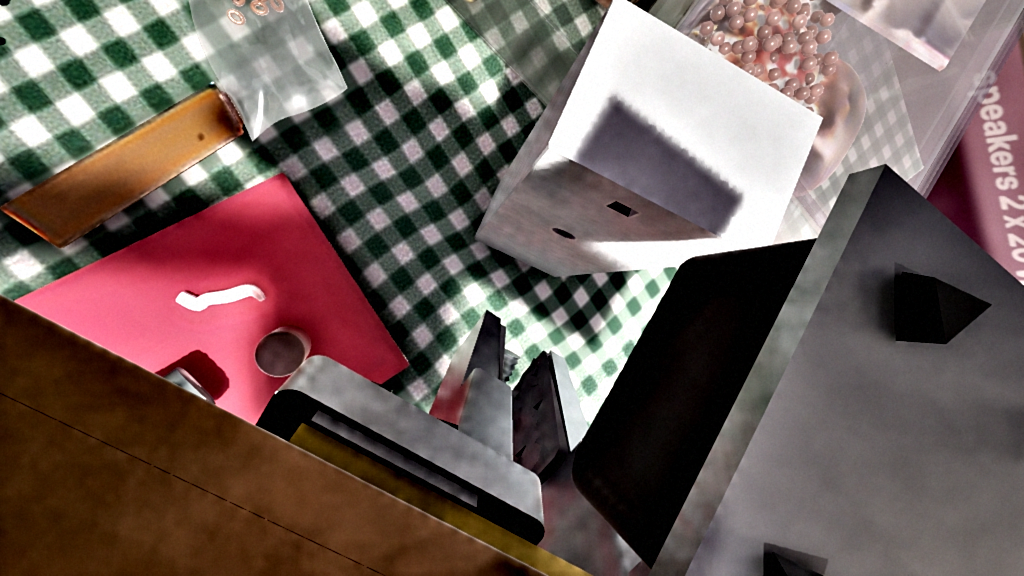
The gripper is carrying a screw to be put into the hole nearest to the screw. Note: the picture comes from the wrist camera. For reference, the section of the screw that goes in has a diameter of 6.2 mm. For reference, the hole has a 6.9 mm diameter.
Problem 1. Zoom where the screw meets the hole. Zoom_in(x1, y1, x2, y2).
zoom_in(460, 180, 660, 380)
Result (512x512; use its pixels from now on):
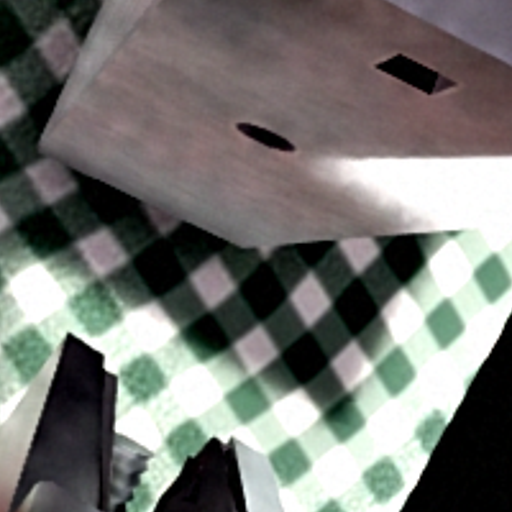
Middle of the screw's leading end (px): (127, 442)
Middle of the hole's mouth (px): (265, 137)
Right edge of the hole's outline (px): (296, 150)
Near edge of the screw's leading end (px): (125, 447)
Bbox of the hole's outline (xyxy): [234, 122, 296, 152]
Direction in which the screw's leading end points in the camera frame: [0.45, -0.89, -0.06]
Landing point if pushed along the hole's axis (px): (265, 131)
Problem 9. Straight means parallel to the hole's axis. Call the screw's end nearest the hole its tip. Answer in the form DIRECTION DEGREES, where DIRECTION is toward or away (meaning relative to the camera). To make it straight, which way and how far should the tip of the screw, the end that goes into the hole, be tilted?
away 7.4
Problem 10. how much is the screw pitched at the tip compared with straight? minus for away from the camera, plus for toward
+7.4°
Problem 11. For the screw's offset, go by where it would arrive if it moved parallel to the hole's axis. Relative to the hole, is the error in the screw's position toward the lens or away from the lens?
Toward the lens
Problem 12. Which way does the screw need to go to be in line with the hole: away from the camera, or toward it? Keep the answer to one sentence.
It needs to go away from the camera.
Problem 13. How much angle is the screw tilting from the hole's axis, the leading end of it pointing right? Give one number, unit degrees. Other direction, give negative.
3.0
